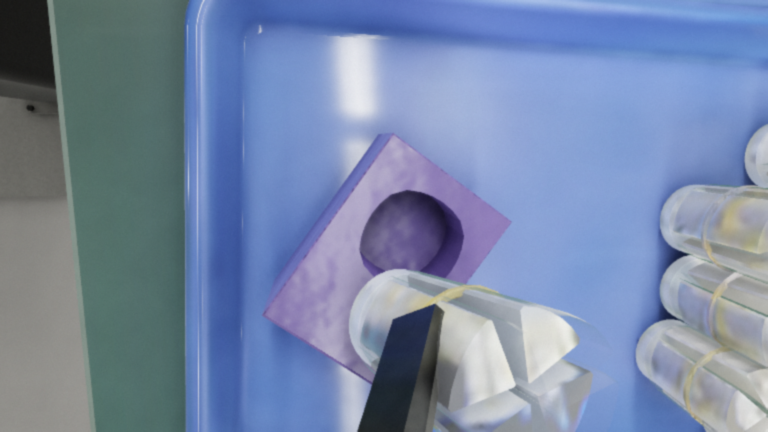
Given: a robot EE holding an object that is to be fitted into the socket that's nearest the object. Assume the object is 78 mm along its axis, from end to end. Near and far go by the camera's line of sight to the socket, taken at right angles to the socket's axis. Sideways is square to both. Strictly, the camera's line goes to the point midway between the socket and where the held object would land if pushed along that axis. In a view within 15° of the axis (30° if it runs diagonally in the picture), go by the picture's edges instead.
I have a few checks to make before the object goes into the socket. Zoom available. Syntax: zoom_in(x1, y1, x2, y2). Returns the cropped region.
zoom_in(300, 42, 690, 432)
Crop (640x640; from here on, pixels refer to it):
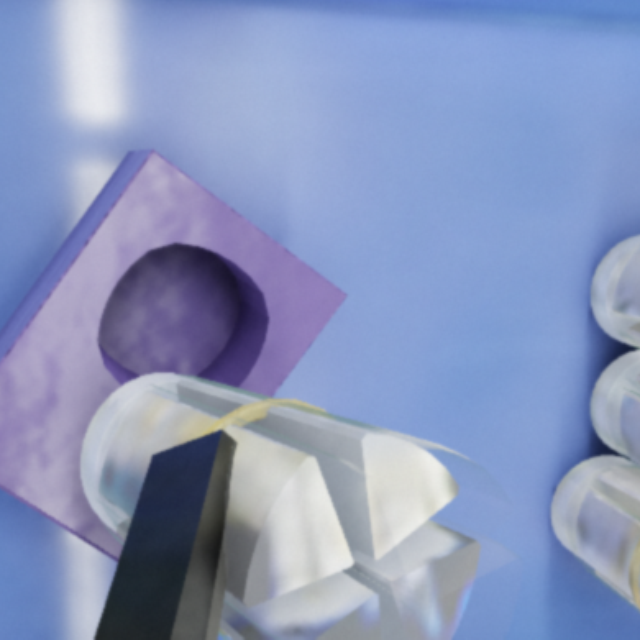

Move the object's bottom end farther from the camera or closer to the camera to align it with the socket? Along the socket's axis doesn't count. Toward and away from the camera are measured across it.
Closer

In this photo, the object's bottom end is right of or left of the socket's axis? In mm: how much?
Left, 20.2 mm

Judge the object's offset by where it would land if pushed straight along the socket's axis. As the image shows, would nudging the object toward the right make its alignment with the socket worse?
No

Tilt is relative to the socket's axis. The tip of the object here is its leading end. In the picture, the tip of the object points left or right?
left

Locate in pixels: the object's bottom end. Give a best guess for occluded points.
[154, 453]

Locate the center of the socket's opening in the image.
[184, 329]

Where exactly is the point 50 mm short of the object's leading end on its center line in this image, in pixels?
[294, 530]

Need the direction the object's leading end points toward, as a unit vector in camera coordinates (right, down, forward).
[-0.45, -0.08, 0.89]

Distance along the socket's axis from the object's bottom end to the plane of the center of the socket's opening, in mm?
21.8 mm

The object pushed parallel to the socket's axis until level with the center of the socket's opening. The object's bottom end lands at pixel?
[142, 422]

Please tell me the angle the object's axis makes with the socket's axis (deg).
20.3°
